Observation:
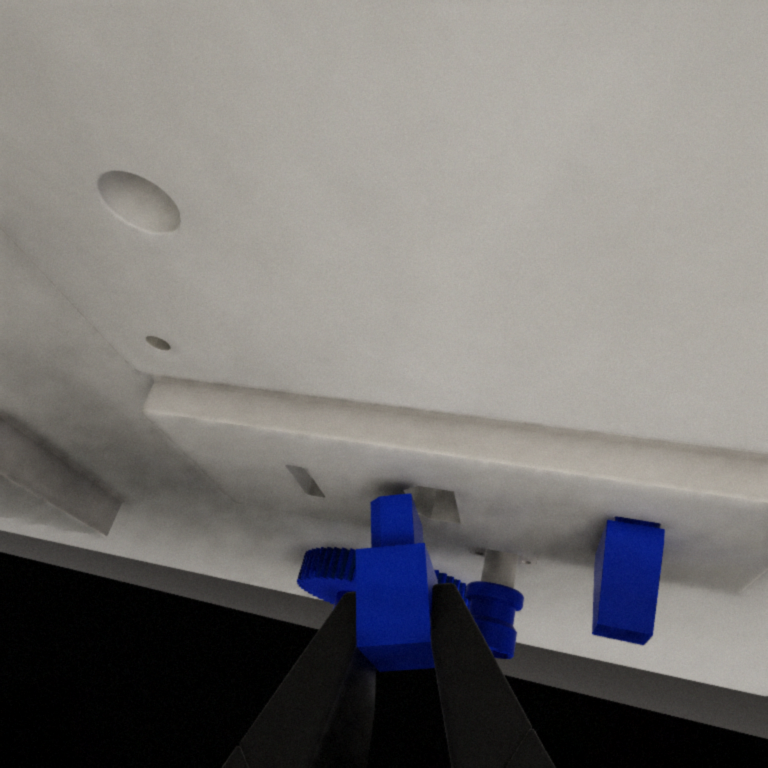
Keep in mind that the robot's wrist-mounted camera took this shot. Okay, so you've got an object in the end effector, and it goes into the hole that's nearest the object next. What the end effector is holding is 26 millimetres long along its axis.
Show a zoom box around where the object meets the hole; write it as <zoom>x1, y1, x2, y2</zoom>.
<zoom>190, 350, 560, 720</zoom>
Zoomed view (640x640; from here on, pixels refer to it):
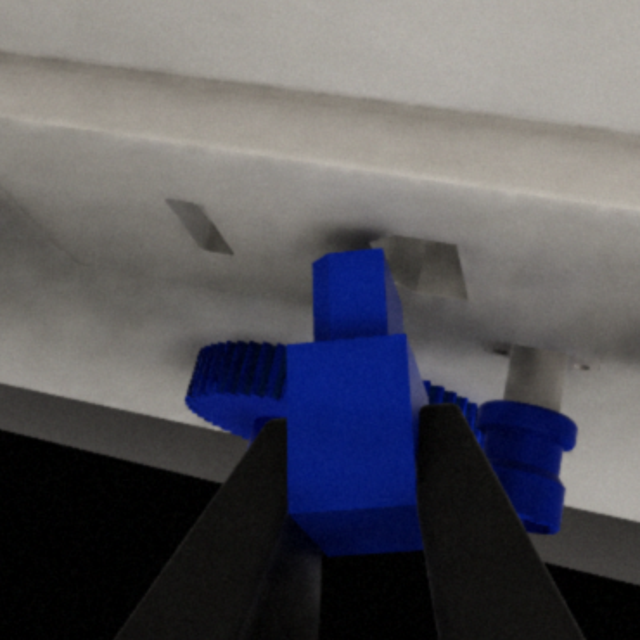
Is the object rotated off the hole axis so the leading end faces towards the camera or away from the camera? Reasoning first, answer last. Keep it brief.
If it were straight, the object would be seen about 73° from end-on
It's seen about 67° from end-on
Its back end leans 73 - 67 = 6° towards the camera, so its leading end points away from the camera
Final answer: Away
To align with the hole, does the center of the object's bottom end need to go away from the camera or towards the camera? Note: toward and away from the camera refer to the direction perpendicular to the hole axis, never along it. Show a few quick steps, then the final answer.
Leading end at (357, 281), hole at (419, 268)
Gap along the axis ≈ 4.6 mm
Pushed straight in, it lands at (366, 242)
Its miss has a component of 12.6 px towards the camera
Scale that way ≈ 2.87 px/mm
Offset = 12.6 / 2.87 = 4.4 mm
Final answer: Away
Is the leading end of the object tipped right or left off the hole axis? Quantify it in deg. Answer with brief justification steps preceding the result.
Leading end at (357, 281)
20 mm back along its center line: (366, 467)
If it were straight, that would be at (314, 465)
The difference has a component of 51.0 px right
At about 9.84 px/mm, that's 51.0 / 9.84 = 5.2 mm
Its back end leans asin(5.2 / 20) = 15° that way, so its leading end points left
Final answer: Left, 15 deg
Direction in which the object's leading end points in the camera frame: [-0.03, -0.83, 0.56]
